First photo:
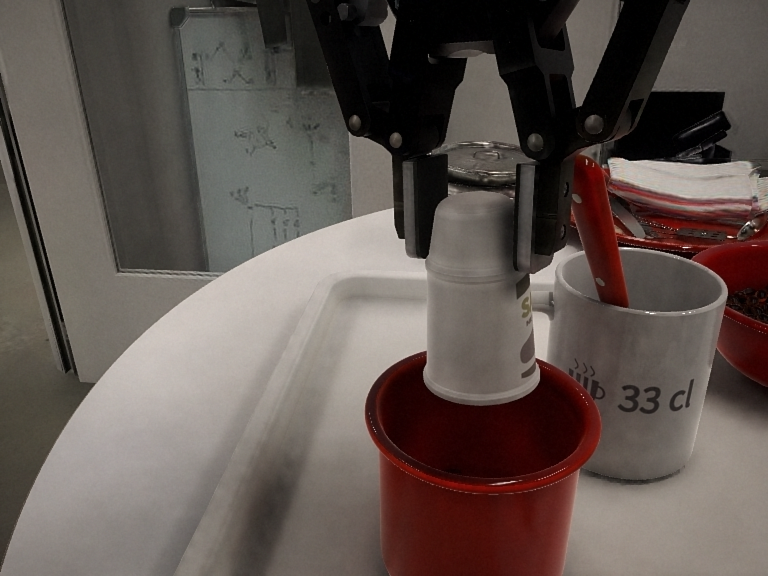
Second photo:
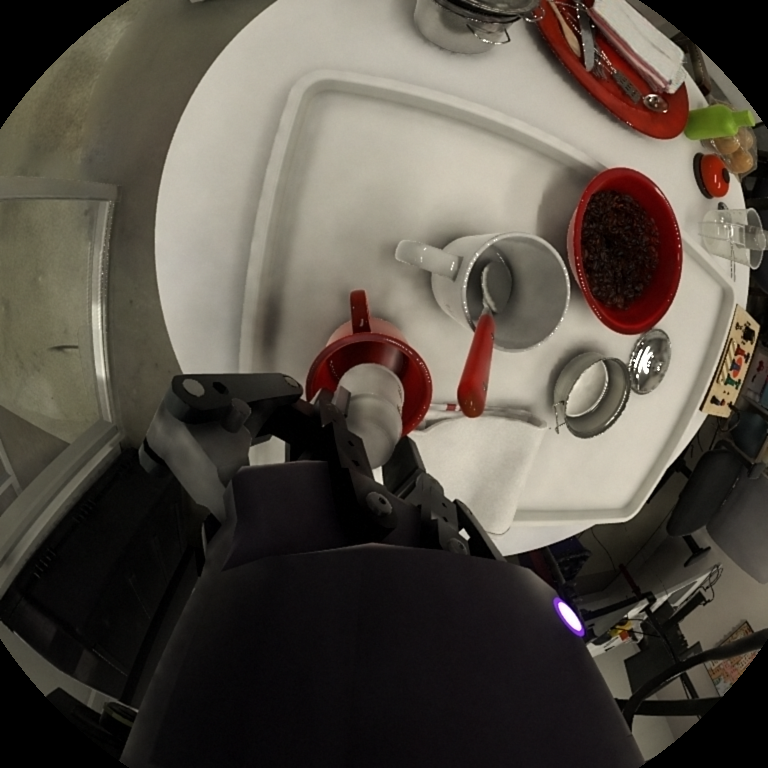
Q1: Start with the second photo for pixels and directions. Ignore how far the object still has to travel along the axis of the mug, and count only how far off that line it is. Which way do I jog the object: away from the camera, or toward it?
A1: away
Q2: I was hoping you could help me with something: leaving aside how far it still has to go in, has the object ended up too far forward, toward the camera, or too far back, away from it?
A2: forward
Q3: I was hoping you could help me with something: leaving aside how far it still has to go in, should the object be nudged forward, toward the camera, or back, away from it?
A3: back
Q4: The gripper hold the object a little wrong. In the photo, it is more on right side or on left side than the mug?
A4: Right side
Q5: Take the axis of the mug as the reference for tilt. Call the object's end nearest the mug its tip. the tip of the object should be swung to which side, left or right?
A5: left
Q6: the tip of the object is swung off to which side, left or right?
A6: right
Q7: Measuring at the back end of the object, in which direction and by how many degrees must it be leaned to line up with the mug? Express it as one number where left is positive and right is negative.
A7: -3°
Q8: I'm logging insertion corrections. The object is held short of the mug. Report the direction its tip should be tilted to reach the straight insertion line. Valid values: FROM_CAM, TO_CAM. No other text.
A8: TO_CAM
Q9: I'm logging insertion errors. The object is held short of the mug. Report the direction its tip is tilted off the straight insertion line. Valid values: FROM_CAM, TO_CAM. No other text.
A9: FROM_CAM
